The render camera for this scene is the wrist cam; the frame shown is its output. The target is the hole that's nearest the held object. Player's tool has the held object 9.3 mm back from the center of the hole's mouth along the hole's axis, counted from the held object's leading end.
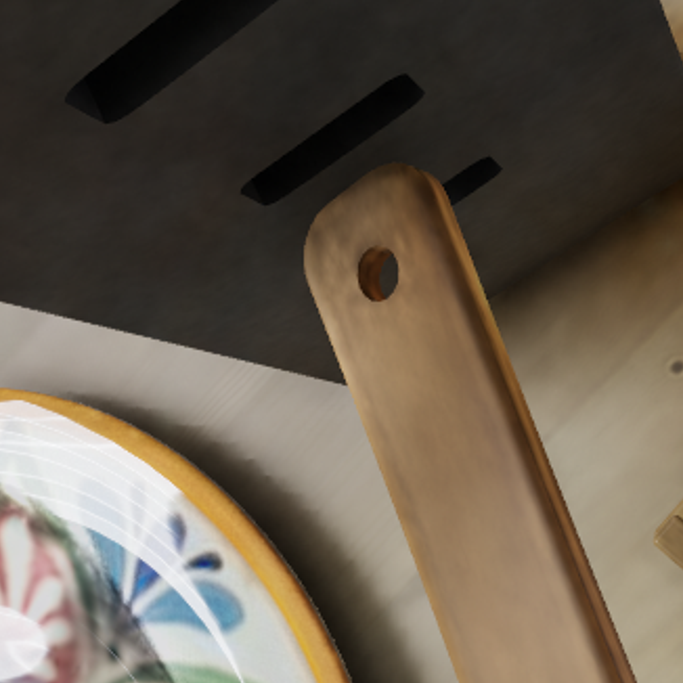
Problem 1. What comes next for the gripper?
Swing the held object's tail end 6 deg right and 3 deg to the far side, pivoting on its leading end. Twist it 15 deg clockwise, as seen from its tail end. Then guide it straight in.
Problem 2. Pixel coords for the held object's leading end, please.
(357, 193)
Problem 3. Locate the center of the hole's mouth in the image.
(332, 143)
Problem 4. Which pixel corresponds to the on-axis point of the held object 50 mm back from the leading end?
(468, 485)
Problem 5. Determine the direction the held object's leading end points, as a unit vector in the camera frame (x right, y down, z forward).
[-0.33, -0.89, 0.31]
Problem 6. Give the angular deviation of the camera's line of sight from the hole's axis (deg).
62 deg
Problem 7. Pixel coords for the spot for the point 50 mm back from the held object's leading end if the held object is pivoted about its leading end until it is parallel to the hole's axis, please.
(505, 472)
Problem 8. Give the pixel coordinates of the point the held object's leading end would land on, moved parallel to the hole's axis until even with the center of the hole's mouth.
(331, 145)
